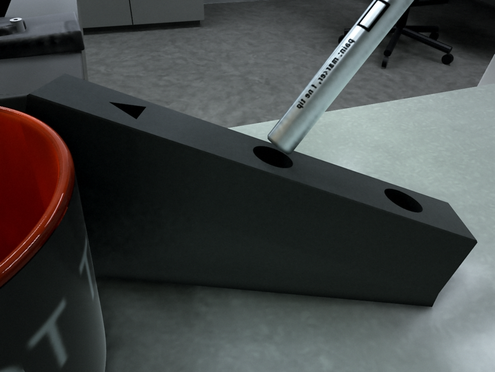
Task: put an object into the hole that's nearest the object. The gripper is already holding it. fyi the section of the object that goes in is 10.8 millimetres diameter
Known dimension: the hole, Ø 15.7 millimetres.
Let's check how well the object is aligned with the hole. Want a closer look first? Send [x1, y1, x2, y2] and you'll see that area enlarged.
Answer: [200, 30, 380, 210]
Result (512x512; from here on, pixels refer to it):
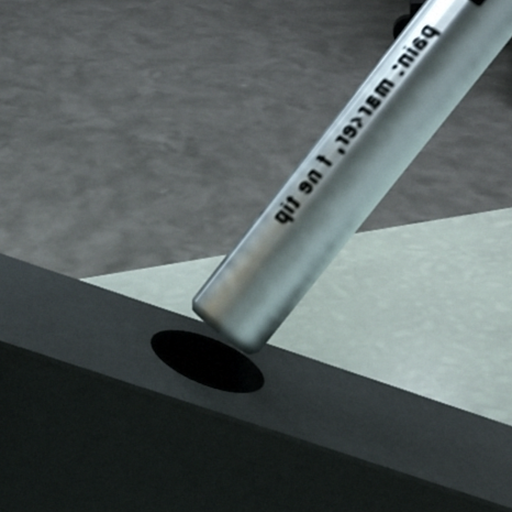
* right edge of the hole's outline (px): [264, 383]

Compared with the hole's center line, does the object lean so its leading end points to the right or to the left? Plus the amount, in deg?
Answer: left, 16°

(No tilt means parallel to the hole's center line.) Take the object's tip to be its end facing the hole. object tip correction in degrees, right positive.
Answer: 16

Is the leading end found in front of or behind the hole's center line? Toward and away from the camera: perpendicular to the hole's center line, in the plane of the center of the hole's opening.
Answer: in front

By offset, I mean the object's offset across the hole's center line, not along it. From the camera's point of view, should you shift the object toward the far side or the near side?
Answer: The far side

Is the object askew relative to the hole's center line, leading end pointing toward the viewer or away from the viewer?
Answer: toward

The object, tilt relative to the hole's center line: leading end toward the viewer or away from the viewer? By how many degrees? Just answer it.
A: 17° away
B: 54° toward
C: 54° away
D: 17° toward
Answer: D
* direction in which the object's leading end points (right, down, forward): [-0.61, 0.77, 0.18]
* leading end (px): [220, 332]
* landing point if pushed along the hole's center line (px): [207, 362]
